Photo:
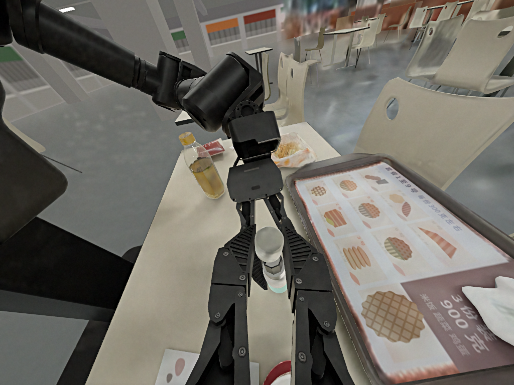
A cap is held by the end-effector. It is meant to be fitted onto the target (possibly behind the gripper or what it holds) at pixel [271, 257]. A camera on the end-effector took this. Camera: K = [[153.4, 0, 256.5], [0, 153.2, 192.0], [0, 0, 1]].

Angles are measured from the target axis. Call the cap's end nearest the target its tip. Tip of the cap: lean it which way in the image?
Right
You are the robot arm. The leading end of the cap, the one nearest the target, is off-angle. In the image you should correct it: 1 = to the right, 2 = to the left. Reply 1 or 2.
1
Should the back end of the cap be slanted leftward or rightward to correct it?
It should be slanted leftward.
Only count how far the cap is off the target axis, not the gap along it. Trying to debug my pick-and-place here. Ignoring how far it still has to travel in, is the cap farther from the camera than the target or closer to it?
Farther
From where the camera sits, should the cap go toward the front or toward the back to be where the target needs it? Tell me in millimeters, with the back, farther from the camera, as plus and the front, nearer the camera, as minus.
-2.9 mm
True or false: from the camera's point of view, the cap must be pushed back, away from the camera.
False
